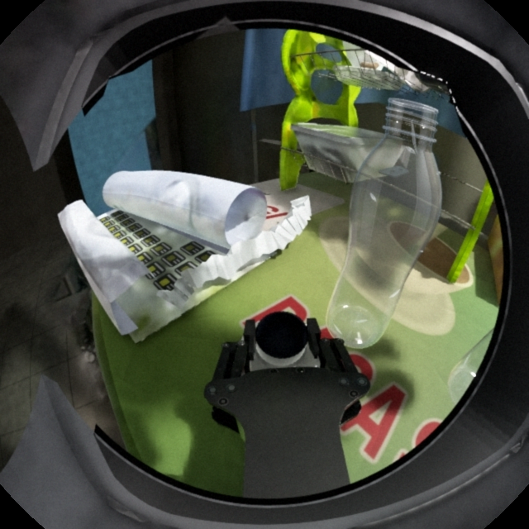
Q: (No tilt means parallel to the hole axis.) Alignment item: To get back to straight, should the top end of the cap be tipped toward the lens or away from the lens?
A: The top end should be tipped 9.6° away from the lens.
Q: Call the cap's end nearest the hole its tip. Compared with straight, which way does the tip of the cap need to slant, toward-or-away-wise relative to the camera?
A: Toward the camera
